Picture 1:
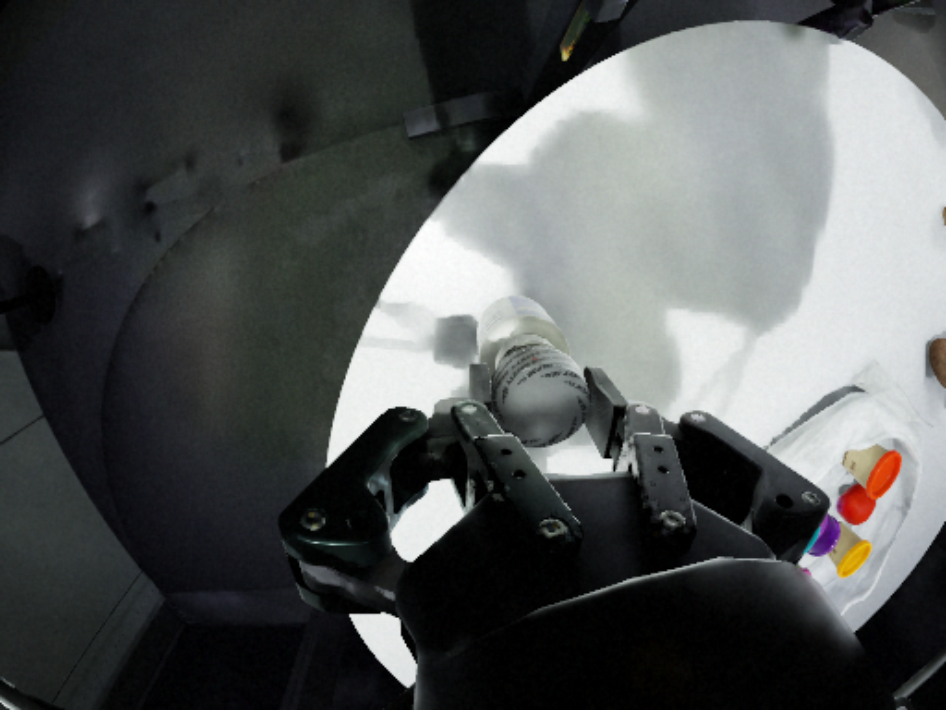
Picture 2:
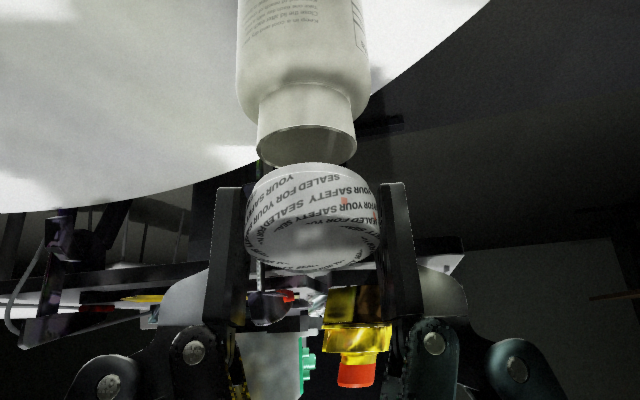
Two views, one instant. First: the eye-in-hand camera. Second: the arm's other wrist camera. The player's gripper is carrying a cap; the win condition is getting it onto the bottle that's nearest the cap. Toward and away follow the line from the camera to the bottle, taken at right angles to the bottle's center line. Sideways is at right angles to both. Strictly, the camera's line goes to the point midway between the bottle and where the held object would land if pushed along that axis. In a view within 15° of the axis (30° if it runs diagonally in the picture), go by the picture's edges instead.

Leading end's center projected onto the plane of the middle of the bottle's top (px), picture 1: (529, 372)
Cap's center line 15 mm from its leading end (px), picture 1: (539, 406)
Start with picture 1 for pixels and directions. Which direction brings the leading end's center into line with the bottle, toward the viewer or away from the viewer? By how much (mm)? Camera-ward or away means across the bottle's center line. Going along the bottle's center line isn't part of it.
Away, 2.1 mm
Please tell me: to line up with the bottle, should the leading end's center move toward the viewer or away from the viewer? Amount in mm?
Away, 2.1 mm
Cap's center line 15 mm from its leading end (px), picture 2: (312, 240)
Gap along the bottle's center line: 15.0 mm
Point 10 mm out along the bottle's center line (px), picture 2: (308, 180)
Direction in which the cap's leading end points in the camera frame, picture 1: [-0.01, -0.49, 0.87]
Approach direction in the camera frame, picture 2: [-0.05, -0.94, 0.34]
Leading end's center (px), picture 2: (311, 197)
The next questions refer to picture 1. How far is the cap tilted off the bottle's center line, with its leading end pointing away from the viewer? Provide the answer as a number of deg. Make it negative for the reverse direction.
-11
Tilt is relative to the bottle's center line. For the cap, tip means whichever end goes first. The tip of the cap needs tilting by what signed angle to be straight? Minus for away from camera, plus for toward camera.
-11°
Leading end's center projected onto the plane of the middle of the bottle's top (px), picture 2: (309, 154)
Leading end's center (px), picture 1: (534, 384)
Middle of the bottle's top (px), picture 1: (531, 376)
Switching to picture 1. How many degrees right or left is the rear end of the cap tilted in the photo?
4° left.
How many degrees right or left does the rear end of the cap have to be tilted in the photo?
4° right.
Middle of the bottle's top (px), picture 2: (306, 152)
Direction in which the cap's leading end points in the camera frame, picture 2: [-0.04, -0.86, 0.52]
